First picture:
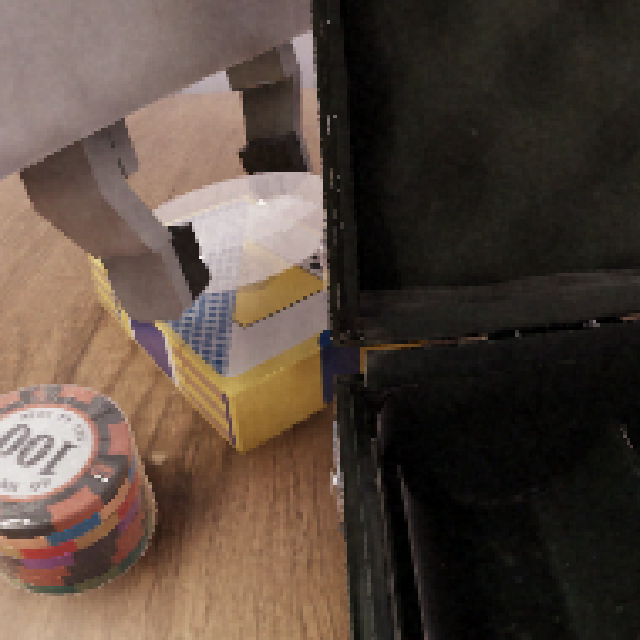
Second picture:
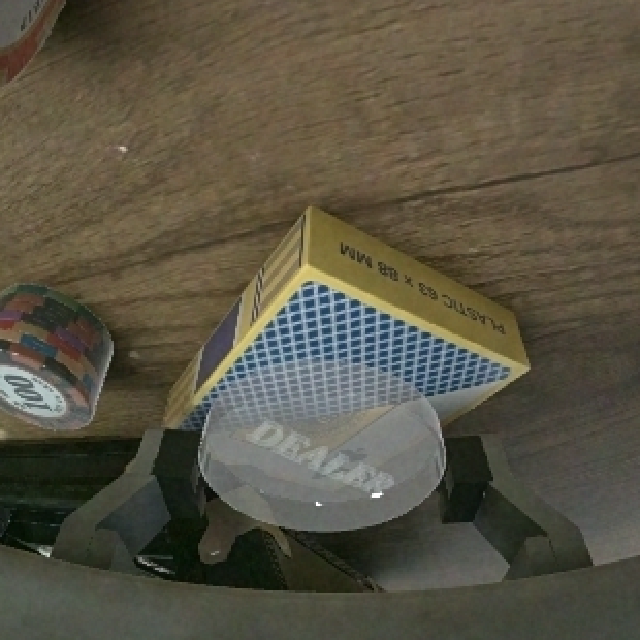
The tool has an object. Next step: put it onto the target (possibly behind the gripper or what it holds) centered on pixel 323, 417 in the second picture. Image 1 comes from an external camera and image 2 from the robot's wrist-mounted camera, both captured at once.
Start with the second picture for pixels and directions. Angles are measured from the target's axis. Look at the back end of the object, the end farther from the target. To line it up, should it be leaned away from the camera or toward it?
Away
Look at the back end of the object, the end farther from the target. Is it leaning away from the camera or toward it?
Toward it
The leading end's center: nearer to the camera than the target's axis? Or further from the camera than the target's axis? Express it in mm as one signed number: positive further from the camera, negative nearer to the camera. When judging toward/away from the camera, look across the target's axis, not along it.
-0.8
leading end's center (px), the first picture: (234, 242)
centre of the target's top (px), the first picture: (240, 267)
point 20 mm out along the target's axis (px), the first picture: (233, 205)
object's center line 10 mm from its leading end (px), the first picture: (225, 210)
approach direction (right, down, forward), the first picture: [0.07, 0.93, 0.36]
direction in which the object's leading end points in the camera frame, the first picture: [0.24, 0.93, 0.28]
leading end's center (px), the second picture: (322, 443)
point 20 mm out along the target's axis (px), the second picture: (323, 485)
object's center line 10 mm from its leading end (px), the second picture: (322, 475)
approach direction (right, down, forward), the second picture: [-0.02, -0.65, 0.76]
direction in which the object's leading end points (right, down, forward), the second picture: [-0.03, -0.50, 0.86]
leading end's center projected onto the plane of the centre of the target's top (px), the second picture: (322, 416)
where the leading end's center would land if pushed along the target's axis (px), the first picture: (237, 267)
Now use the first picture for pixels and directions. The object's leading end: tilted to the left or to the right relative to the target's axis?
right
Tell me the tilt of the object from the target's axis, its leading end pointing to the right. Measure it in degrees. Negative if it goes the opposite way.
+9
